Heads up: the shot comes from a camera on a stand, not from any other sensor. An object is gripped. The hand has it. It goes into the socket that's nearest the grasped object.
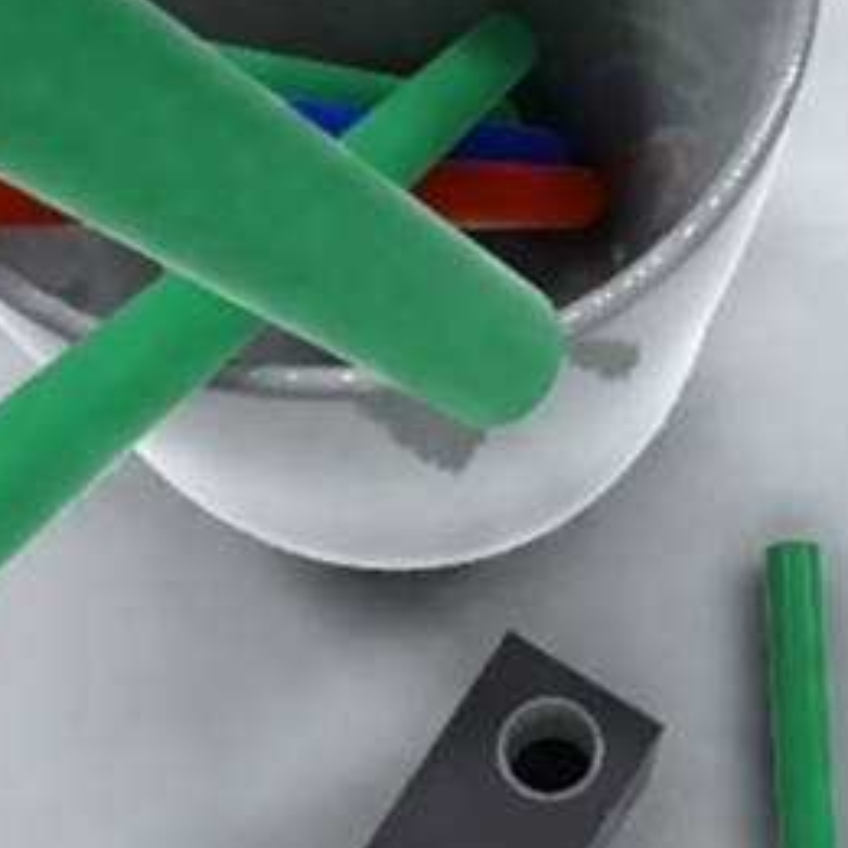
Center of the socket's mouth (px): [549, 748]
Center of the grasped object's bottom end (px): [496, 354]
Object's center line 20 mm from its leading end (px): [280, 218]
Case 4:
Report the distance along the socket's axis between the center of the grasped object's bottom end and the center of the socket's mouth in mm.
Can't tell exactly when looking along the axis: probably 99 to 120 mm. A side view would help.
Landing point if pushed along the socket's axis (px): [532, 741]
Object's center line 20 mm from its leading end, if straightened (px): [479, 163]
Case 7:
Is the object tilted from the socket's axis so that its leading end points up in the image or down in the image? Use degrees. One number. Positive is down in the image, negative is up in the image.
-5
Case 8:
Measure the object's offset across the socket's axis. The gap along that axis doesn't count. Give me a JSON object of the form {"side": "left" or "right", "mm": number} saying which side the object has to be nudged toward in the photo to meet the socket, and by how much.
{"side": "right", "mm": 2}
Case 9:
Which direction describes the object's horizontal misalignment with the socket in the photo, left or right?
Left
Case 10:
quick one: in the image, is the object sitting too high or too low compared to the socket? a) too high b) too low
a
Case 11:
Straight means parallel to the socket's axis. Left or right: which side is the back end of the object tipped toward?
Left
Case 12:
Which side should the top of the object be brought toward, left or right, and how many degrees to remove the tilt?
Right, 25°
